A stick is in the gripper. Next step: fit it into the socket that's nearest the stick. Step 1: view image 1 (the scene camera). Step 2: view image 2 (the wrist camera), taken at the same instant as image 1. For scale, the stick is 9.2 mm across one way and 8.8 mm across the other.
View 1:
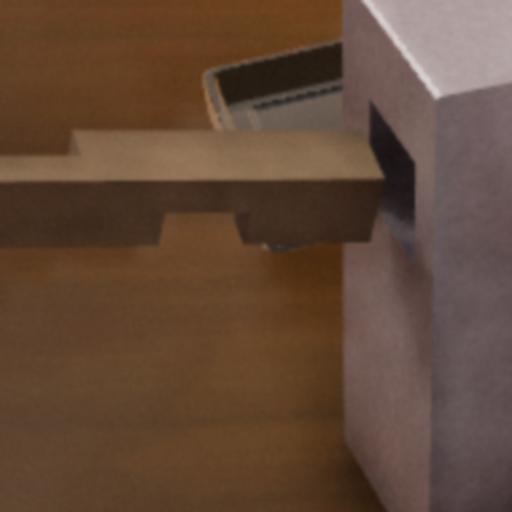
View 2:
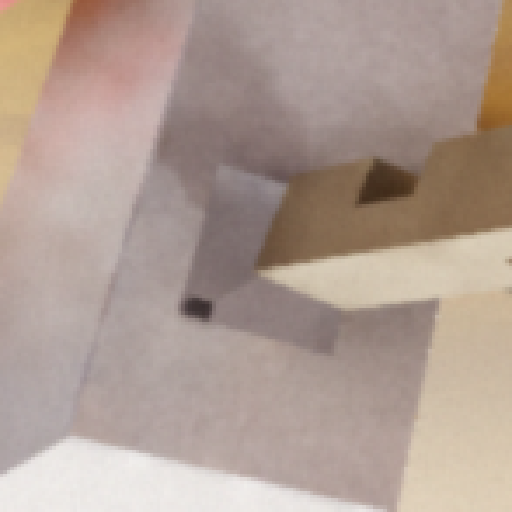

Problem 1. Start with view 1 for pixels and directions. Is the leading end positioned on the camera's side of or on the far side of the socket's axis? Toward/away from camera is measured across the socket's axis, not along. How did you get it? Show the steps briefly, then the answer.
View 1: leading end at [366, 186], socket at [392, 181]
View 2: leading end at [318, 242], socket at [276, 259]
Let g be the gap along the axis, d the offset away from view 1's camera, and s the offset downward in view 1
s ≈ -0.1 mm
In view 1 it looks 2.9 mm out along the axis: 0.95 g + 0.3 d = 2.9
In view 2 it looks 3.6 mm out along the axis: 0.48 g + 0.86 d + 0.17 s = 3.6
Solving: g = 2.1 mm, d = 3.0 mm
Answer: far side
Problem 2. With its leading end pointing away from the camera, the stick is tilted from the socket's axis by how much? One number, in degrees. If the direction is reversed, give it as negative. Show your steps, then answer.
If it were straight, the stick would be seen about 73° from end-on
It's seen about 71° from end-on
Its tail end leans 73 - 71 = 2° towards the camera, so its leading end points away from the camera
Answer: 2
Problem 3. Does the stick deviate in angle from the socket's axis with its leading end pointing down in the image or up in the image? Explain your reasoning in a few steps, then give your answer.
Leading end at [366, 186]
30 mm back along its center line: [99, 188]
If it were straight, that would be at [103, 240]
The difference has a component of 51.5 px up in the image
At about 9.3 px/mm, that's 51.5 / 9.3 = 5.5 mm
Its tail end leans asin(5.5 / 30) = 11° that way, so its leading end points down in the image
Answer: down
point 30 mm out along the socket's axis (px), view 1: [128, 236]
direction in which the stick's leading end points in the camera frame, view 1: [0.89, -0.01, 0.46]
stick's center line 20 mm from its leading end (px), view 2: [436, 221]
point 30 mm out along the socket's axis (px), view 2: [447, 155]
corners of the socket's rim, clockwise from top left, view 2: [219, 163], [366, 210], [332, 356], [177, 313]
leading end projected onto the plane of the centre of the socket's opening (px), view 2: [307, 249]
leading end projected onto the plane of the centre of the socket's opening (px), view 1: [383, 182]
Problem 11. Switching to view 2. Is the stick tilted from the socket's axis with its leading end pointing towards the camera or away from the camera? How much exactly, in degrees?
4 deg away
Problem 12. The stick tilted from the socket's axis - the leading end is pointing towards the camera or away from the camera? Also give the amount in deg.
4 deg away
